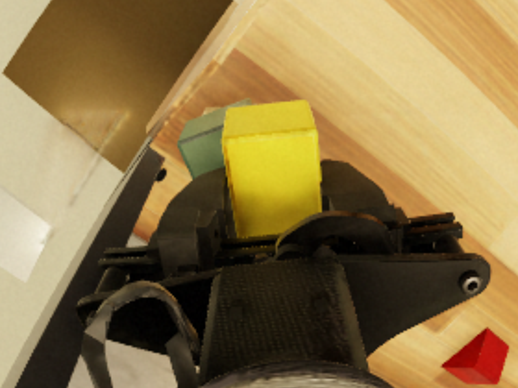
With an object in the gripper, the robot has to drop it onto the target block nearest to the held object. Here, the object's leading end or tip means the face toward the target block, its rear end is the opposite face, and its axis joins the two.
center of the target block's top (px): (227, 165)
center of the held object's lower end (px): (276, 182)
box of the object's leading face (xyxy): [225, 97, 320, 254]
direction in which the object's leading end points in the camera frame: [-0.01, -0.40, 0.92]
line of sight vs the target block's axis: 20.6°
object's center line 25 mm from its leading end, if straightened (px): (280, 212)
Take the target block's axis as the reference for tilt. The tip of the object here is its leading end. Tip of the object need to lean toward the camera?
No
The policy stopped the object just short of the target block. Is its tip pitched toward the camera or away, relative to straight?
Its tip is pitched toward the camera.
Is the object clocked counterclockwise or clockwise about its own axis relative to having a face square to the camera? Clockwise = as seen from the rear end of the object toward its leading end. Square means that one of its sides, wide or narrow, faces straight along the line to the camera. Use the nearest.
counterclockwise
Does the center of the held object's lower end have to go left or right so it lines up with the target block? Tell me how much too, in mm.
left, 17.8 mm
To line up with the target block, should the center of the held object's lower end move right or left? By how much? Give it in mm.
left, 17.8 mm
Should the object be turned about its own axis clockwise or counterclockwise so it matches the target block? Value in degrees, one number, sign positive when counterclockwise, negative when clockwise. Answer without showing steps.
13.0
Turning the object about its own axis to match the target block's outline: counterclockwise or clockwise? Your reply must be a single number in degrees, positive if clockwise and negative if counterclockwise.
-13.0
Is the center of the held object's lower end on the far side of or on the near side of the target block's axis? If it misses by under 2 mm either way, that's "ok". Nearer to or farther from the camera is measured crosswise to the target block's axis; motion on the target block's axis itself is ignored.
far side
